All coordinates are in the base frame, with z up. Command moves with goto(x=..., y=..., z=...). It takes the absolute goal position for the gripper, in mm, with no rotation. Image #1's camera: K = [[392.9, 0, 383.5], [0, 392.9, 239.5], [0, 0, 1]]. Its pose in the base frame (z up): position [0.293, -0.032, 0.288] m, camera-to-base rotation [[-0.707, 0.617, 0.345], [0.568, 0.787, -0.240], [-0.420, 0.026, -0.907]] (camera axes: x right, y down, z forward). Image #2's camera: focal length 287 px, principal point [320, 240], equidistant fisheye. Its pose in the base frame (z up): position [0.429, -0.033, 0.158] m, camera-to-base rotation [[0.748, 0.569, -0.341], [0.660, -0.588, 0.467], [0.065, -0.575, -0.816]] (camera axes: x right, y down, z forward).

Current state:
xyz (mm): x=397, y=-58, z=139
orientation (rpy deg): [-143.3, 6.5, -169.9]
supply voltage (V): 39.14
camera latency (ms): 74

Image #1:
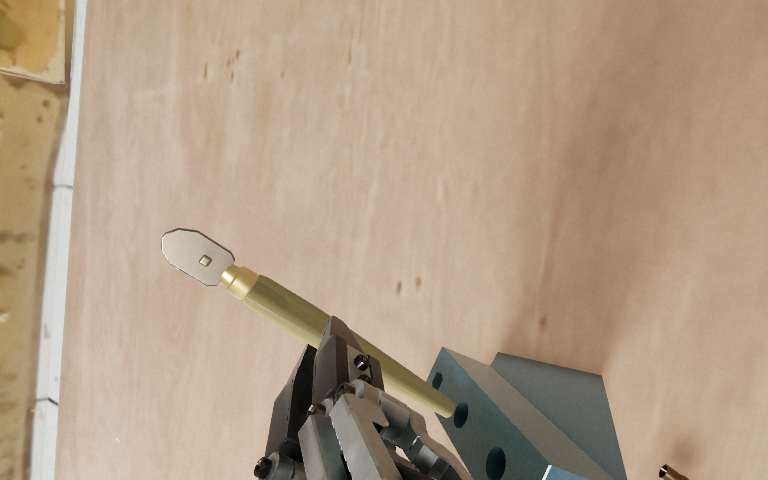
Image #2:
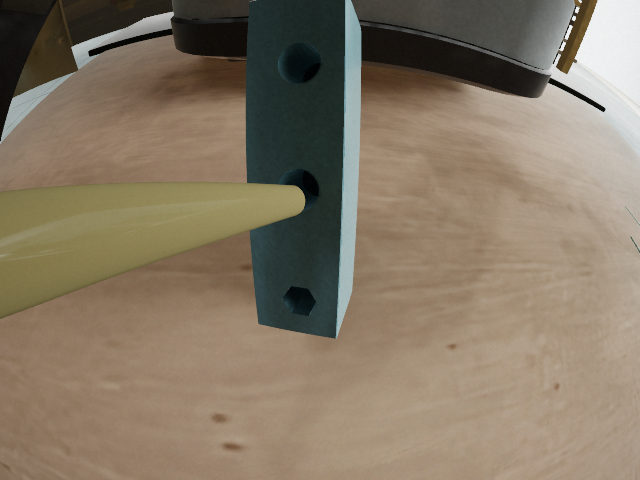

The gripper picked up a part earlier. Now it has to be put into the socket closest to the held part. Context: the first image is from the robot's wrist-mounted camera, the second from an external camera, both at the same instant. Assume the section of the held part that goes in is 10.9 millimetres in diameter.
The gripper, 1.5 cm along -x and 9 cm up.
goto(x=382, y=-58, z=229)
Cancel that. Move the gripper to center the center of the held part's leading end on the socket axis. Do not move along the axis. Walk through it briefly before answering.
Now at x=397, y=-58, z=139
Move by x=-1, y=1, z=1
x: 397 - 1 = 396
y: -58 + 1 = -57
z: 139 + 1 = 140
Answer: goto(x=396, y=-57, z=140)
